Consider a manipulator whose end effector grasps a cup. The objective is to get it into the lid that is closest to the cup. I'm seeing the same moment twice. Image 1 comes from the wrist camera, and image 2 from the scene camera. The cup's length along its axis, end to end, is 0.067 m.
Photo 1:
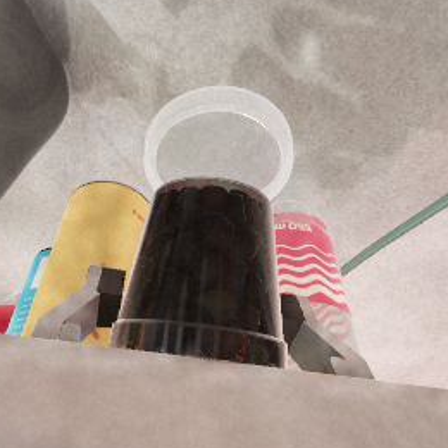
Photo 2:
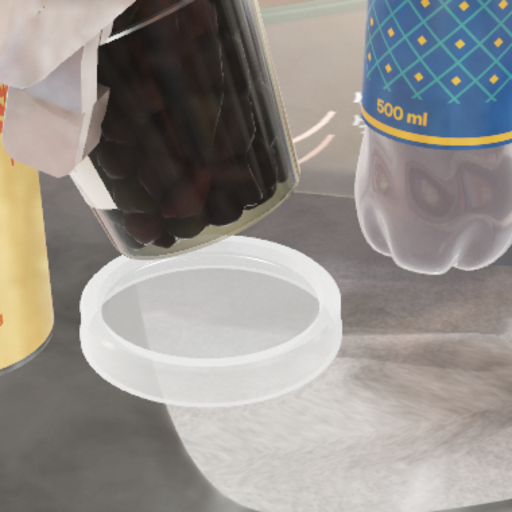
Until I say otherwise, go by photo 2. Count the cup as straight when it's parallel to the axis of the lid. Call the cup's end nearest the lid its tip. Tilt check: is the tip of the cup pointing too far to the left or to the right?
right
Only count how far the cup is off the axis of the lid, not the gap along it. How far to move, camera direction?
2.8 mm toward the camera.
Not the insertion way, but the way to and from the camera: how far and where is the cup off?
2.8 mm too far from the camera
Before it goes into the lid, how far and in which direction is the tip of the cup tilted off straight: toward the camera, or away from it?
8° toward the camera
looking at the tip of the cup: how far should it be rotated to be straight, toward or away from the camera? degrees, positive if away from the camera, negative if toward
+8°
